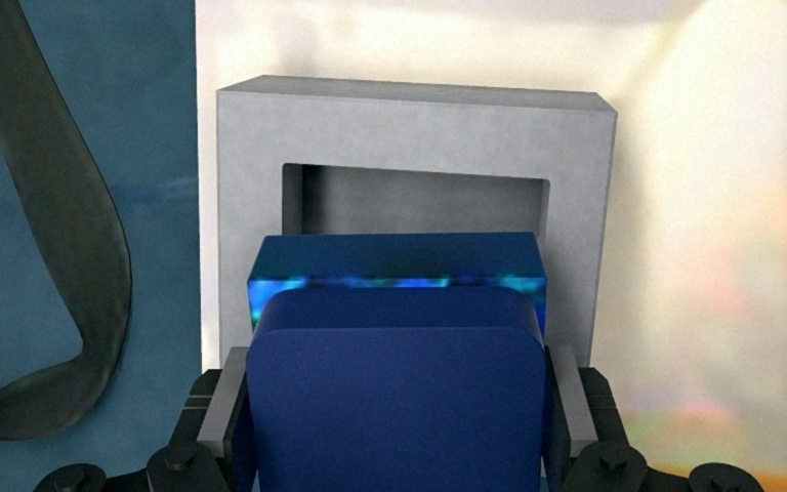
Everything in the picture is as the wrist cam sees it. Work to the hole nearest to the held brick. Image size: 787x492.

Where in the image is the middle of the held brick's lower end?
[402, 348]
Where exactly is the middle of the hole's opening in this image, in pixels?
[408, 298]
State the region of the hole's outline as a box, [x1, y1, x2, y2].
[280, 162, 550, 426]
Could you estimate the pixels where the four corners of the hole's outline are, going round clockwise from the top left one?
[282, 162], [550, 179], [527, 426], [280, 404]
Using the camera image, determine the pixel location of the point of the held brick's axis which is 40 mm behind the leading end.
[397, 450]
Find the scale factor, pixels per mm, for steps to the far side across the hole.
3.7
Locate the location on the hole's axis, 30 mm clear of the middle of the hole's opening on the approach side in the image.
[395, 342]
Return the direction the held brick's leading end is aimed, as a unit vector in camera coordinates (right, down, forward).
[0.03, -0.42, 0.91]
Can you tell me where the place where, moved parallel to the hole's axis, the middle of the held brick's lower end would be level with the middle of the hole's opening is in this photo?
[405, 336]
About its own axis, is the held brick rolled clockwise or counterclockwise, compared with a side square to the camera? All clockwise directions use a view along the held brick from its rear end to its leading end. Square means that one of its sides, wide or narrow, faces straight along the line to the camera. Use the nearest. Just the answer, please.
counterclockwise
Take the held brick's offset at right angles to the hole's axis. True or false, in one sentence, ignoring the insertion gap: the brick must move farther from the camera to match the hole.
False, it must not move farther from the camera.
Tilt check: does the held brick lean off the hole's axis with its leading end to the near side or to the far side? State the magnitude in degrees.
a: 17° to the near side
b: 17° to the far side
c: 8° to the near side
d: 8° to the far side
c
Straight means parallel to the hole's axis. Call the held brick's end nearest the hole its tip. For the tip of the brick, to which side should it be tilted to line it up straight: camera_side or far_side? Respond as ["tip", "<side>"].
["tip", "far_side"]
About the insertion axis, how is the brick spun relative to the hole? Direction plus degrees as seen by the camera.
CCW 3°
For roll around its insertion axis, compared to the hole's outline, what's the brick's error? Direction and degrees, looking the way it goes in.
Counterclockwise 3°
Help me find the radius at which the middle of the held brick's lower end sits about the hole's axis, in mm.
10.5 mm
